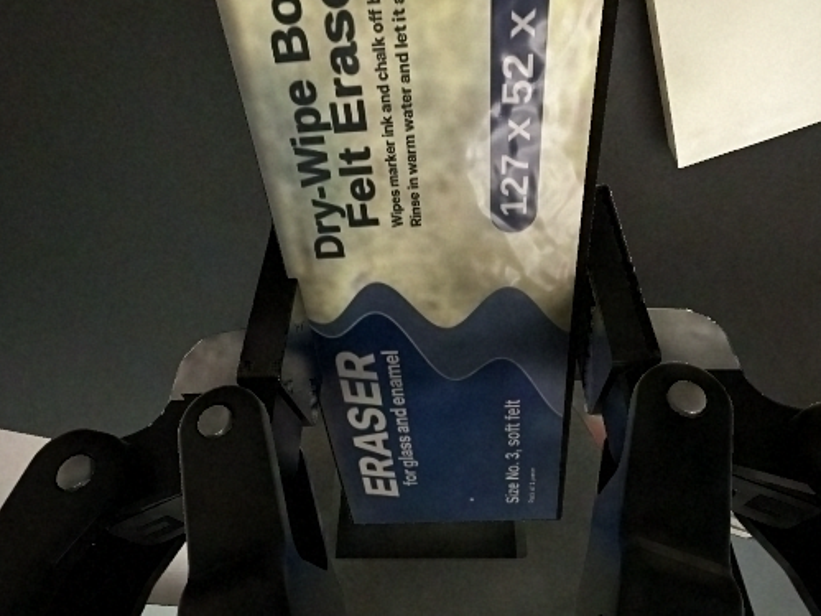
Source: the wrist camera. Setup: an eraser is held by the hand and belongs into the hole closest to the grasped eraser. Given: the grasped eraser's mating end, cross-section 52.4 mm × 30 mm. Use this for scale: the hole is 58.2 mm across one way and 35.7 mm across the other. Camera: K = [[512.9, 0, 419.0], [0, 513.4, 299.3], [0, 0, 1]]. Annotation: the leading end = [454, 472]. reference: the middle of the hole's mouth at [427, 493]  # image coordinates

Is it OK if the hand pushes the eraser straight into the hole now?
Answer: Not yet. Tilt the eraser's rear end 5° right and 22° down in the image, pivoting on its leading end. Shift the eraser 6.8 mm left. Then push it straight in.
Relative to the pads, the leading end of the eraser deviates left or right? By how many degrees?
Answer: 0°
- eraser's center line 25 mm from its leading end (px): [450, 406]
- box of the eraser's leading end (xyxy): [351, 427, 564, 526]
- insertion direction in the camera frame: [-0.01, 0.56, 0.83]
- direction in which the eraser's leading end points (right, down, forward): [0.08, 0.83, 0.56]
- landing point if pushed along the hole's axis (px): [449, 493]
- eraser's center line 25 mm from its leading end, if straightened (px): [461, 442]
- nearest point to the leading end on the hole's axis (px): [429, 473]
